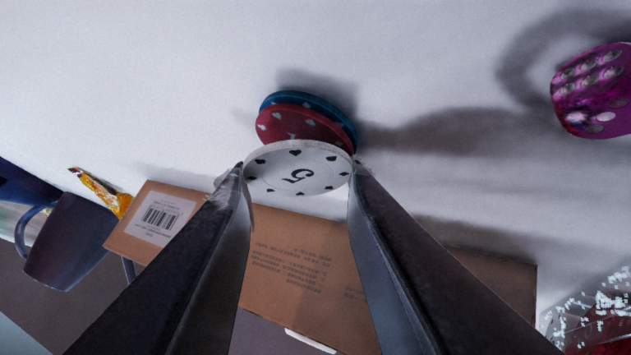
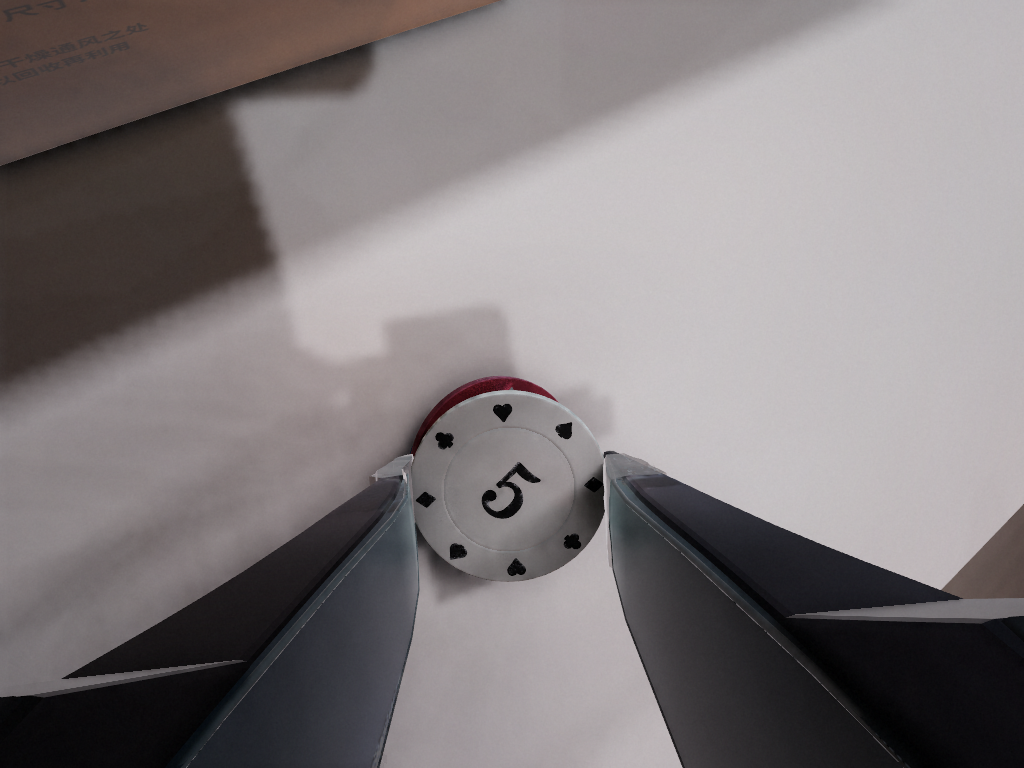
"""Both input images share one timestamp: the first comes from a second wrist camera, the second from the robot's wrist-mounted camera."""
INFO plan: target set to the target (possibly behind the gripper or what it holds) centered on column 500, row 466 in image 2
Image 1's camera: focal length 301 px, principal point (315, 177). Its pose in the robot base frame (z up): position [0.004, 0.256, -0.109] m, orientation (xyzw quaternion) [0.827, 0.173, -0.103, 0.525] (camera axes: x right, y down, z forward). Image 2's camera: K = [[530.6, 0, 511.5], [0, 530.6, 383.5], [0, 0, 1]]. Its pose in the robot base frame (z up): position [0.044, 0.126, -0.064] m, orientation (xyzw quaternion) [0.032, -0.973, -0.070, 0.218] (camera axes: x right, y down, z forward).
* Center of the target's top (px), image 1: (302, 146)
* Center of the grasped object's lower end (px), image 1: (298, 168)
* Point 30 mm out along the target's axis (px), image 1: (268, 217)
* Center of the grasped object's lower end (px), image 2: (508, 485)
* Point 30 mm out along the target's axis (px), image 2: (572, 517)
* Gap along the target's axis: 9.8 mm
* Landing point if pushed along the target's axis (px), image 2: (490, 470)
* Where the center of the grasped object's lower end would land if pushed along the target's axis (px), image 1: (308, 147)

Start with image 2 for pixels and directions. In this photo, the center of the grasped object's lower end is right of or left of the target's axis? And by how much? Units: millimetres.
2.4 mm left

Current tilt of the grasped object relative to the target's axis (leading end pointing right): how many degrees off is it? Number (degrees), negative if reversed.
24

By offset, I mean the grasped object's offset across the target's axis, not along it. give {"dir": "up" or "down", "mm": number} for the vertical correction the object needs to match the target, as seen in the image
{"dir": "up", "mm": 0.8}

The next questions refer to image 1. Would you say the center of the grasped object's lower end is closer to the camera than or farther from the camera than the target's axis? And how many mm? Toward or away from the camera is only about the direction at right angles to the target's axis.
1.2 mm closer

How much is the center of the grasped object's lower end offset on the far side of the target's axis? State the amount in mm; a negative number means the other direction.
-1.2
